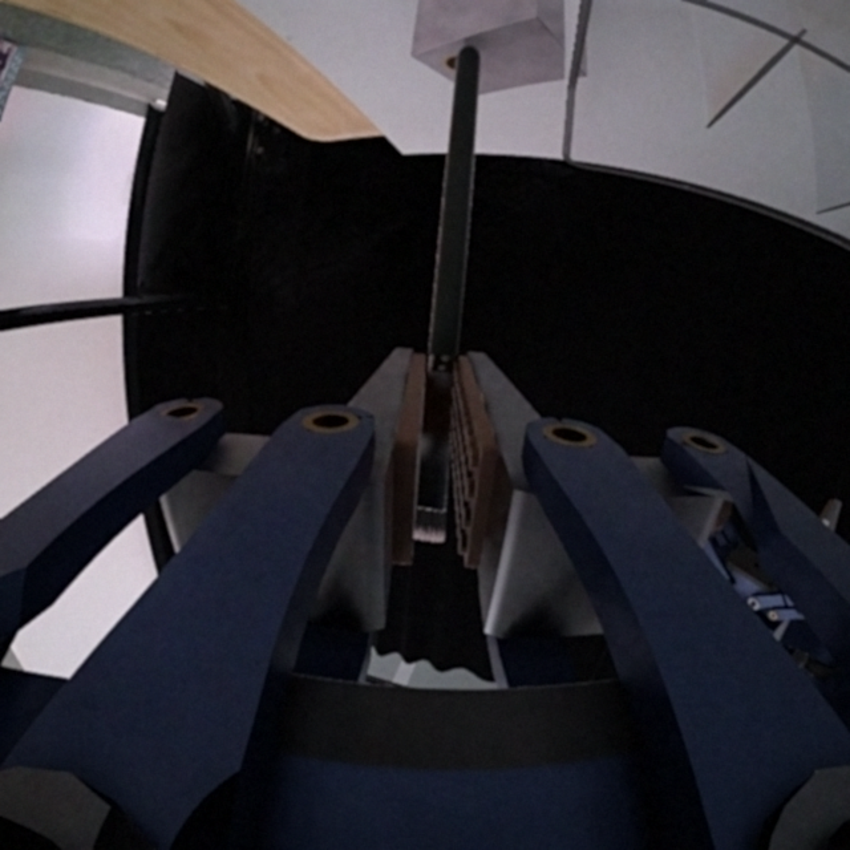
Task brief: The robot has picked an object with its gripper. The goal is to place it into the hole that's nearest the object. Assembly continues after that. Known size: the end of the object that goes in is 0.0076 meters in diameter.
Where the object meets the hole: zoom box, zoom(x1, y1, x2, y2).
zoom(420, 0, 560, 140)
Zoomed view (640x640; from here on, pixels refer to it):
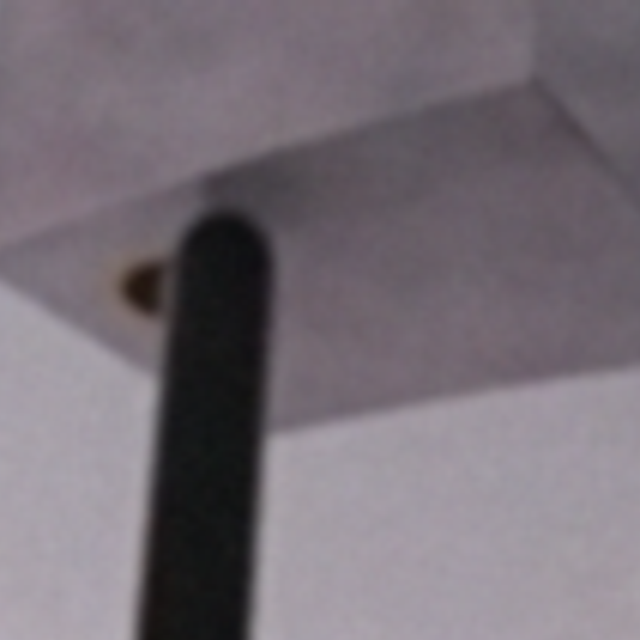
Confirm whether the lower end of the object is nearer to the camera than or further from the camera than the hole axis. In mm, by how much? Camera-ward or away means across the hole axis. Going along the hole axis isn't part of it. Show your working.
Leading end at (227, 214), hole at (187, 292)
Gap along the axis ≈ 1.5 mm
Pushed straight in, it lands at (228, 198)
Its miss has a component of 97.3 px nearer to the camera
Scale that way ≈ 7.01 px/mm
Offset = 97.3 / 7.01 = 13.9 mm
Answer: Nearer, 13.9 mm
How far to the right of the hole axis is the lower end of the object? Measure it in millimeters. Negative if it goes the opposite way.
2.4
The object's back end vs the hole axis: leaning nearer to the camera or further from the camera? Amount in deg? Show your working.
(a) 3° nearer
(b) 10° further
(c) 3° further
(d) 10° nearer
Leading end at (227, 214)
30 mm back along its center line: (202, 522)
If it were straight, that would be at (199, 559)
The difference has a component of 31.7 px nearer to the camera
At about 6.38 px/mm, that's 31.7 / 6.38 = 5.0 mm
Its back end leans asin(5.0 / 30) = 10° that way, so its leading end points further from the camera
Answer: d
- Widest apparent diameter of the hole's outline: 138 px
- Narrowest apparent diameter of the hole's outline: 68 px
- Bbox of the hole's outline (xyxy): [118, 257, 256, 326]
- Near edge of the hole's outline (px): (189, 257)
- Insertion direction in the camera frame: [0.09, -0.96, -0.28]
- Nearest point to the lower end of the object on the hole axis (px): (186, 307)
